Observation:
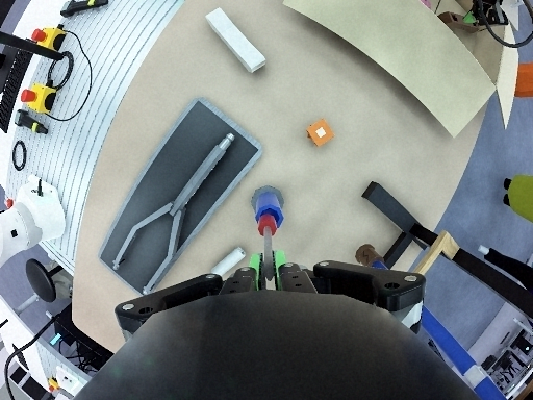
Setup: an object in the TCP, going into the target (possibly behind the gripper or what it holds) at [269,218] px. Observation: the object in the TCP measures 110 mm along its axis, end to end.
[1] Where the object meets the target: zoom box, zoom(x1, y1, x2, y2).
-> zoom(200, 160, 310, 270)
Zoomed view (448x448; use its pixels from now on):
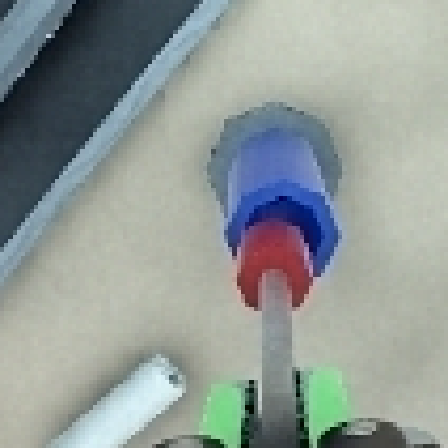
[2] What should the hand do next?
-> Swing the object's back end 2° closer to the camera, pivoting on its leading end. Move the object 3 mm right and 1 mm closer to the camera. Then guide it straight in.
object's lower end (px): (273, 252)
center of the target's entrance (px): (282, 236)
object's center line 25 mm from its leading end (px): (274, 287)
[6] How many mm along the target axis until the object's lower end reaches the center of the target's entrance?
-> Hard to tell from this far: probably 0 to 20 mm. A closer look would settle it.
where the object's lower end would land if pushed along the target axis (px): (272, 242)
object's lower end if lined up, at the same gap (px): (283, 245)
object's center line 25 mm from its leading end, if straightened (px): (275, 284)
